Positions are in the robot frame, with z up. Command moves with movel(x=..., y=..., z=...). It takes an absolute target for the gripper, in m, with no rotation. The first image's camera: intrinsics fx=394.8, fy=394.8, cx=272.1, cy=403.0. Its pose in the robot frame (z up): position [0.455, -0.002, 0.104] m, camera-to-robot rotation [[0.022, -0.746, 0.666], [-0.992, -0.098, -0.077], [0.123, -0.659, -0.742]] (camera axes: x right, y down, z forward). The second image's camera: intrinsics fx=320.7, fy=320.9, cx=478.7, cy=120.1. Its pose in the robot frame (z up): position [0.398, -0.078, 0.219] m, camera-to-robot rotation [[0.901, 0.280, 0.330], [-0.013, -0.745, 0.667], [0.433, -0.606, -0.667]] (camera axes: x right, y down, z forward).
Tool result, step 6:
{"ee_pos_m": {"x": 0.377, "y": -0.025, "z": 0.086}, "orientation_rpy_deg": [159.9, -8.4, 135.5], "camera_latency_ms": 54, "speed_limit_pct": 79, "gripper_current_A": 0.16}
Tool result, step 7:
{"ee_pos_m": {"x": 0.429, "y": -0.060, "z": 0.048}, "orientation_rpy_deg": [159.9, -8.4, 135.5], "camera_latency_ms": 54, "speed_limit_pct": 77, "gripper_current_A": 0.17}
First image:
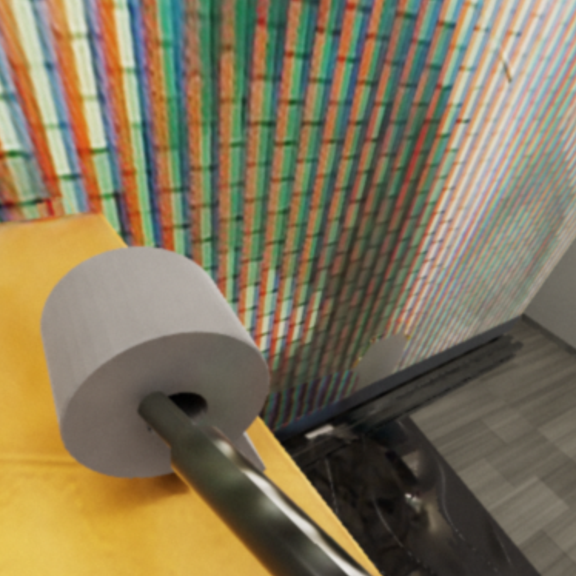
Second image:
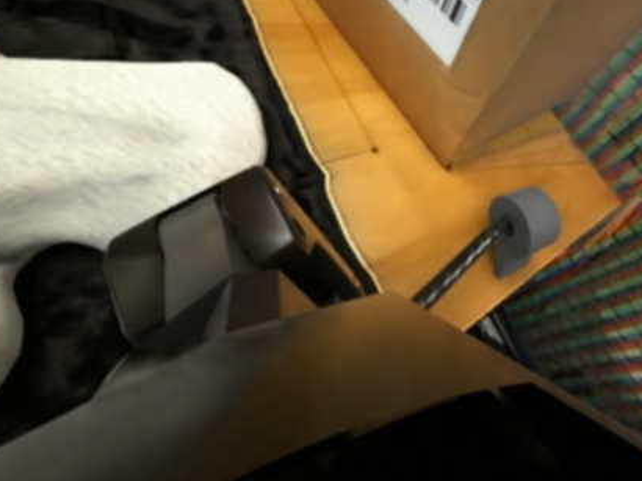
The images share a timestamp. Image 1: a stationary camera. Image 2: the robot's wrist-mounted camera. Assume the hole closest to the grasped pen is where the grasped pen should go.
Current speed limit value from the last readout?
77%
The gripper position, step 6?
{"x": 0.377, "y": -0.025, "z": 0.086}
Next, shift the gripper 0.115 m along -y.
movel(x=0.429, y=-0.175, z=0.048)
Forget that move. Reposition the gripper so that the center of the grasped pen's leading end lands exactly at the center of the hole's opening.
movel(x=0.433, y=-0.064, z=0.041)
